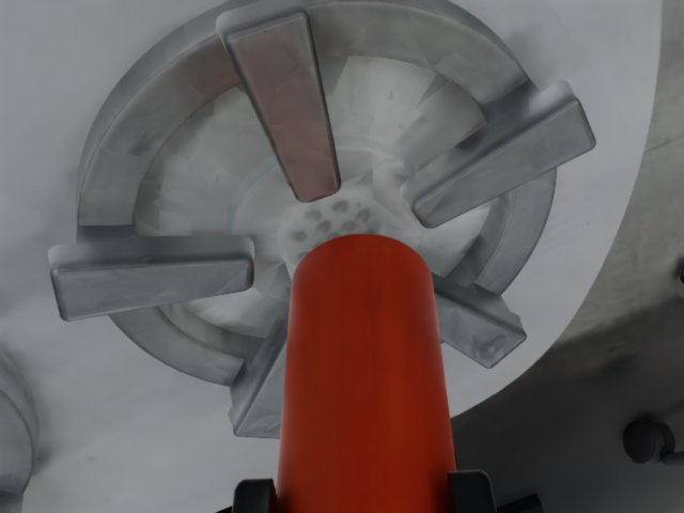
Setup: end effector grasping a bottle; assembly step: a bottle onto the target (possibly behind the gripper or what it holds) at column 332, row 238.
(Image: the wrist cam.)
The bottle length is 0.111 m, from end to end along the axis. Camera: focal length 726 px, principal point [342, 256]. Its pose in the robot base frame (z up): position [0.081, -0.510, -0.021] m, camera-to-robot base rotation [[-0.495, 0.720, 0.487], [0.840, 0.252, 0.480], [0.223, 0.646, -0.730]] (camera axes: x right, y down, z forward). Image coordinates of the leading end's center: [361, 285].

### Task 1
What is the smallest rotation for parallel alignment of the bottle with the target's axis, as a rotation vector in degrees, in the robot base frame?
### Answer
[-12, -5, 0]
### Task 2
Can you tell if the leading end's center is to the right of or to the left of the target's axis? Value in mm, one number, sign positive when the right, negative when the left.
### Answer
3.2
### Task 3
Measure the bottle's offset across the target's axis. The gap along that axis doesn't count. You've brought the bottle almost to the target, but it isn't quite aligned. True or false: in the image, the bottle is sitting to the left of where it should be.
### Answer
False
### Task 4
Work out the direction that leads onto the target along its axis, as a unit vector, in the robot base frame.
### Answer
[0.00, 0.00, -1.00]
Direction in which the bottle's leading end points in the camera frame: [0.00, -0.64, 0.77]
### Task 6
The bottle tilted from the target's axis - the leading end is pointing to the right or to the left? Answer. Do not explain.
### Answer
Right
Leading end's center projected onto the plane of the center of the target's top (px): [344, 238]
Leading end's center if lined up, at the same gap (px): [348, 285]
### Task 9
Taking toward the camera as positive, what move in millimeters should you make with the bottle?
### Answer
1.6 mm
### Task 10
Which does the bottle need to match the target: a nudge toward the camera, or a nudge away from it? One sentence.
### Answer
It needs a nudge toward the camera.
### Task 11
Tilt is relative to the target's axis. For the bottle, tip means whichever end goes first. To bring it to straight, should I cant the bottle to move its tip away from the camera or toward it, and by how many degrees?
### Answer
Tip toward the camera, 5°
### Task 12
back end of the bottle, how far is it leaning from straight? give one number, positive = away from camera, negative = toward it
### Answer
-5°
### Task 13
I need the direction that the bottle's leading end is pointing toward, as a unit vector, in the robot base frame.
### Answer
[-0.09, 0.21, -0.97]
